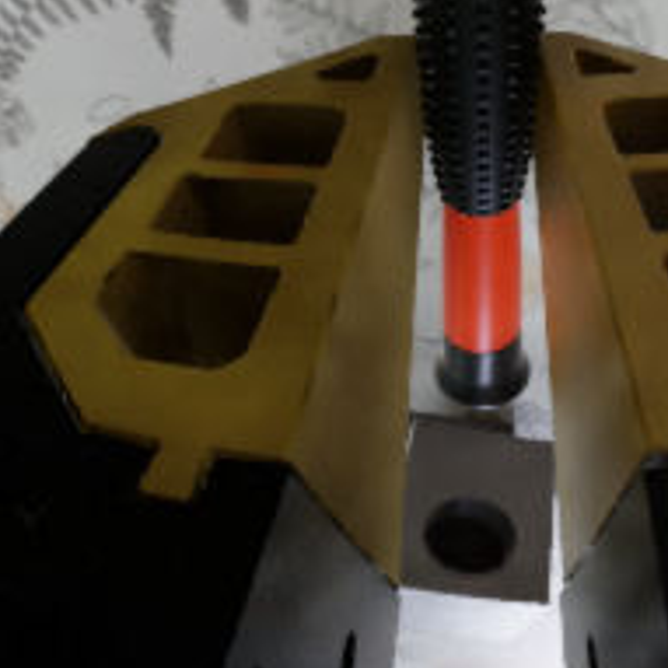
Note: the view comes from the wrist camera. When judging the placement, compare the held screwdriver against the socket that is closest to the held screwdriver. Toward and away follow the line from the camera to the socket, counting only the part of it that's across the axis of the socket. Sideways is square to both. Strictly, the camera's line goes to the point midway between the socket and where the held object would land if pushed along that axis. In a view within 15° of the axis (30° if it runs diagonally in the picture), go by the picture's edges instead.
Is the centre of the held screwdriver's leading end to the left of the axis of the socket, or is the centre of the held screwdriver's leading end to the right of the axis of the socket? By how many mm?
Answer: 10 mm left
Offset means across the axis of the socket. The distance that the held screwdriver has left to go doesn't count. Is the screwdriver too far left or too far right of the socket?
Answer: left
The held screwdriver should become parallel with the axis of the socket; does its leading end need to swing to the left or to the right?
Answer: left
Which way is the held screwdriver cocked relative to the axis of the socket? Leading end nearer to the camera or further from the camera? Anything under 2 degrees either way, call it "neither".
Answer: further
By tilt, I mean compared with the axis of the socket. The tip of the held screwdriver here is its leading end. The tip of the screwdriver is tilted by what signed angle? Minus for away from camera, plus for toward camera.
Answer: -6.2°
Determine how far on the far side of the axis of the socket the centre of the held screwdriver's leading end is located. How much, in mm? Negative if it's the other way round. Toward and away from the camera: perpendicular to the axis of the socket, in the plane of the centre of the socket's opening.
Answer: 14
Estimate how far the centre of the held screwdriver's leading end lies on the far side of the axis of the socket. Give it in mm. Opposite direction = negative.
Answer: 14
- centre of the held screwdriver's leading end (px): [482, 373]
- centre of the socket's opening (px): [470, 535]
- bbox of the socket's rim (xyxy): [423, 497, 516, 573]
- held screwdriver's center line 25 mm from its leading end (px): [481, 292]
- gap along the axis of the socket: 37 mm
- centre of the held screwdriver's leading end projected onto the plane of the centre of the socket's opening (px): [447, 461]
